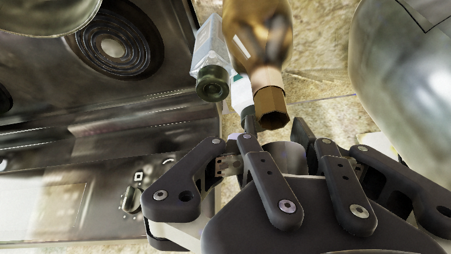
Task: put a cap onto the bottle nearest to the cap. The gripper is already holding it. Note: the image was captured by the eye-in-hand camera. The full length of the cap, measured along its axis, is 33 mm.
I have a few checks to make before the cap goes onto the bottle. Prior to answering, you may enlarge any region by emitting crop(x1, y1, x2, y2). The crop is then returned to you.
crop(220, 60, 340, 180)
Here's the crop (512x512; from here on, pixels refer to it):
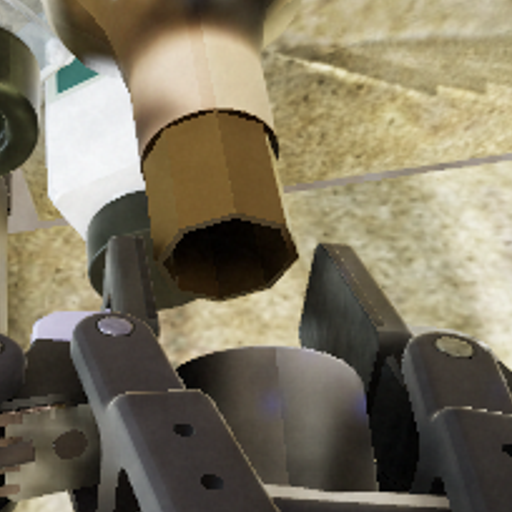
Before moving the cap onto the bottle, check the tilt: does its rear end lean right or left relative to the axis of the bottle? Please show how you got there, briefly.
Leading end at (257, 386)
10 mm back along its center line: (262, 447)
If it were straight, that would be at (268, 444)
The difference has a component of 6.4 px left
At about 6.87 px/mm, that's 6.4 / 6.87 = 0.9 mm
Its rear end leans asin(0.9 / 10) = 5° that way, so its leading end points right
Final answer: Left
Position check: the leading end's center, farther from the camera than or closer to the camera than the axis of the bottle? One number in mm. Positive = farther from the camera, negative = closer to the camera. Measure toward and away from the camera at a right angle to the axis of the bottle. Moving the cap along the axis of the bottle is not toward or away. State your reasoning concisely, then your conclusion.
Leading end at (257, 386), bottle at (227, 260)
Gap along the axis ≈ 28.8 mm
Pushed straight on, it lands at (230, 245)
Its miss has a component of 14.1 px closer to the camera
Scale that way ≈ 3.49 px/mm
Offset = 14.1 / 3.49 = 4.0 mm
Final answer: -4.0
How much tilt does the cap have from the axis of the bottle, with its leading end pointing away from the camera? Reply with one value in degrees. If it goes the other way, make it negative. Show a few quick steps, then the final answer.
If it were straight, the cap would be seen about 60° from end-on
It's seen about 65° from end-on
Its rear end leans 65 - 60 = 5° farther from the camera, so its leading end points closer to the camera
Final answer: -5
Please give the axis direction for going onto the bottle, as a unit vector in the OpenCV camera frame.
[0.00, -0.79, 0.61]
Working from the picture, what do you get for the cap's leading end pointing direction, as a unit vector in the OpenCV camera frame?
[0.06, -0.85, 0.52]
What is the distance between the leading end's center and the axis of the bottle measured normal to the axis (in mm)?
4.2
